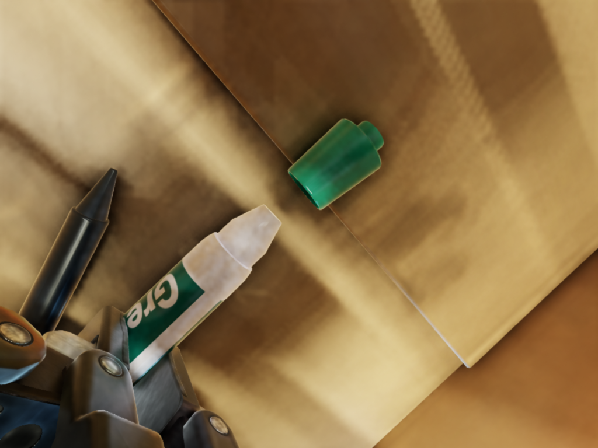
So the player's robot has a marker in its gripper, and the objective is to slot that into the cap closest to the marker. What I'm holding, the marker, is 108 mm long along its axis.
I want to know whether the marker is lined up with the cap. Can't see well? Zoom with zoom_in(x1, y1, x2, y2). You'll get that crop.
zoom_in(120, 100, 350, 330)
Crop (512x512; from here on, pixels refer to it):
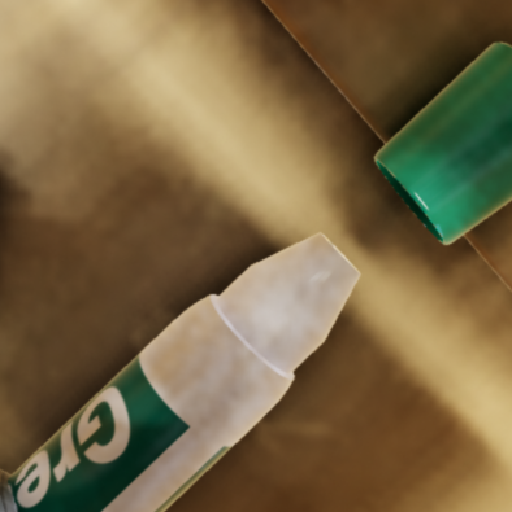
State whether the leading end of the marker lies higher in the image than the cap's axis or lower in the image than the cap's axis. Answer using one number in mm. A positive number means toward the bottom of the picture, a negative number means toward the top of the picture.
-0.6
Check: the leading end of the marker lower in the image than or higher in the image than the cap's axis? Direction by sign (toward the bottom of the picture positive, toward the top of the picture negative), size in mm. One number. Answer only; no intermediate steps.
-0.6
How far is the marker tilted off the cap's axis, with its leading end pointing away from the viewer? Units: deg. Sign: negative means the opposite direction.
-0.2
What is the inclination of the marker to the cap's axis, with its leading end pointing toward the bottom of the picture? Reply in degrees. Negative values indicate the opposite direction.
-4.1
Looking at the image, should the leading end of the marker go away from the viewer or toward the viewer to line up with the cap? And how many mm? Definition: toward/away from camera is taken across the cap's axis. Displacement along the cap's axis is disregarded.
Unclear from this view: probably between 6.0 mm toward and 4.0 mm away. A closer look or another angle would help.
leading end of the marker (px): (340, 253)
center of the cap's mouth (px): (409, 201)
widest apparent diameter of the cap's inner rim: 105 px
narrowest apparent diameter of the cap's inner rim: 9 px
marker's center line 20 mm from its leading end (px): (234, 353)
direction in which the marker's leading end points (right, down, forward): [0.72, -0.69, 0.00]
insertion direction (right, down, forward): [0.77, -0.64, 0.01]
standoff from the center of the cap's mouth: 12.0 mm
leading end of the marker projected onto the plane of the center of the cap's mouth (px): (407, 197)
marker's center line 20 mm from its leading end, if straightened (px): (227, 346)
